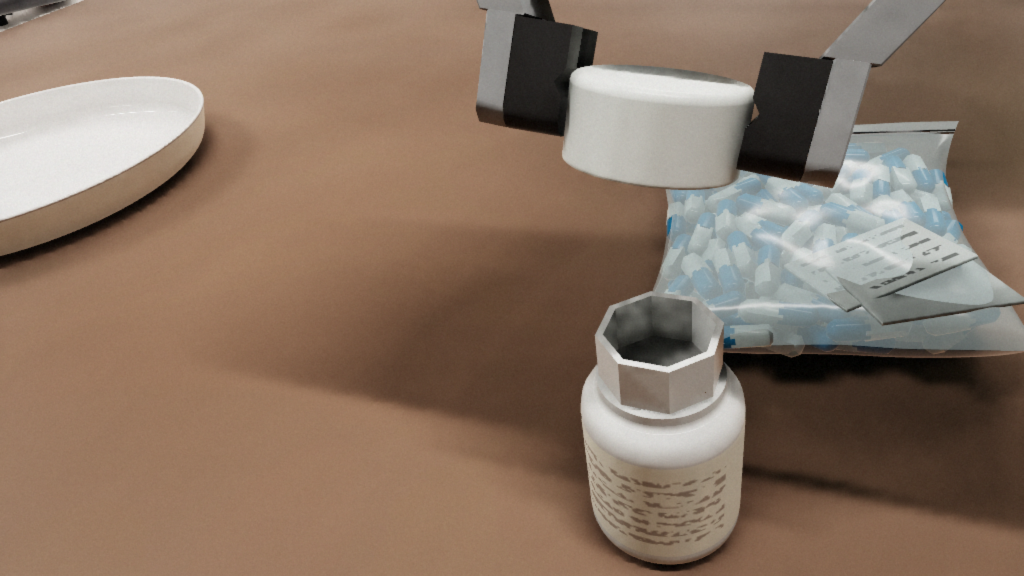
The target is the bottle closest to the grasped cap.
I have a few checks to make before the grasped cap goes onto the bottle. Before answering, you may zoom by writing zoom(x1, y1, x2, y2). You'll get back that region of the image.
zoom(430, 40, 860, 470)
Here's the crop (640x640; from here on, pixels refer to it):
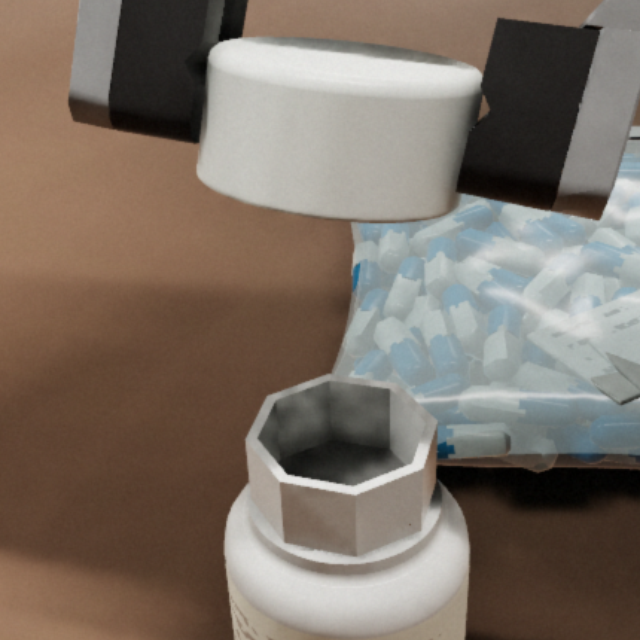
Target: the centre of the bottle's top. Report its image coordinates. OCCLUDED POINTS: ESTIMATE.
[340, 430]
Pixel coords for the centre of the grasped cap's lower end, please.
[326, 185]
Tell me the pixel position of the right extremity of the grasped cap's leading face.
[459, 200]
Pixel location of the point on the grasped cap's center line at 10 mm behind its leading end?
[339, 96]
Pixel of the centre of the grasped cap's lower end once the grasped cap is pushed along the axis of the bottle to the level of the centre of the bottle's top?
[334, 413]
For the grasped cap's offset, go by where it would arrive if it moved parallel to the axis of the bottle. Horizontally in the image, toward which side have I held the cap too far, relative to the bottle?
The left.
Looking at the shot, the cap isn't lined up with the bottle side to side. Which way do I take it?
Right
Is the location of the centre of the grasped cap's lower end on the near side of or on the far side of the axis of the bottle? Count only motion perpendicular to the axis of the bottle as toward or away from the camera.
Far side
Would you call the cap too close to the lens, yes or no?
No
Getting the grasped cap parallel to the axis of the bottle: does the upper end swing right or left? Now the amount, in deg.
10° left
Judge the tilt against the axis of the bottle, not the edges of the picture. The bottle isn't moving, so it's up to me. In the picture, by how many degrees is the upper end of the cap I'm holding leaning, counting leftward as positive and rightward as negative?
-10°
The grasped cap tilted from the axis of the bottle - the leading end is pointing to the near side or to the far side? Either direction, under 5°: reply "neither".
Near side
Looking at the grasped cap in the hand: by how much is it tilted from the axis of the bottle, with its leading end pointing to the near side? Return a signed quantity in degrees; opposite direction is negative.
13
